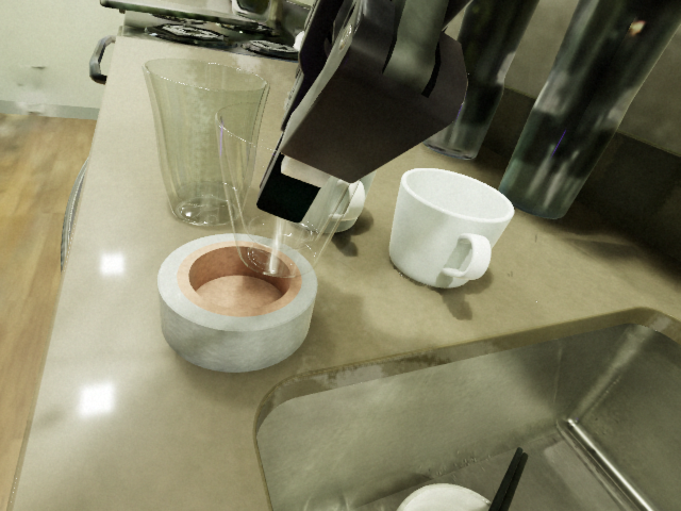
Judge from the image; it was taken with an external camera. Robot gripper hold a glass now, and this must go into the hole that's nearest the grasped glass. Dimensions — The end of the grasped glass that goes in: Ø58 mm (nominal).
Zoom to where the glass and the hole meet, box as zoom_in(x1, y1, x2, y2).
zoom_in(130, 90, 420, 380)
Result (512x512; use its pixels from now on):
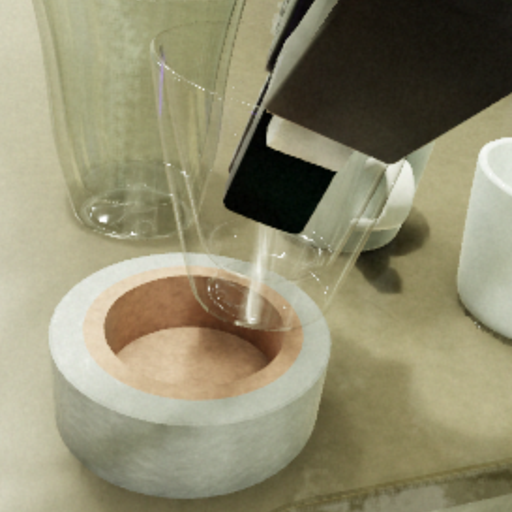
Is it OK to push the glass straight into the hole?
No. Shift the glass 20.3 mm left. Then push it straight in.
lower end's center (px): (263, 290)
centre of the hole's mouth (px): (197, 325)
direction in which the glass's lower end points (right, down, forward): [-0.19, 0.81, 0.55]
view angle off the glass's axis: 55°
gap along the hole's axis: 16.6 mm
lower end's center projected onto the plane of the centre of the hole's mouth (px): (257, 329)
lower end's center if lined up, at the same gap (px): (200, 285)
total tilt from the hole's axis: 0°
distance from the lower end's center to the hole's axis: 20.3 mm
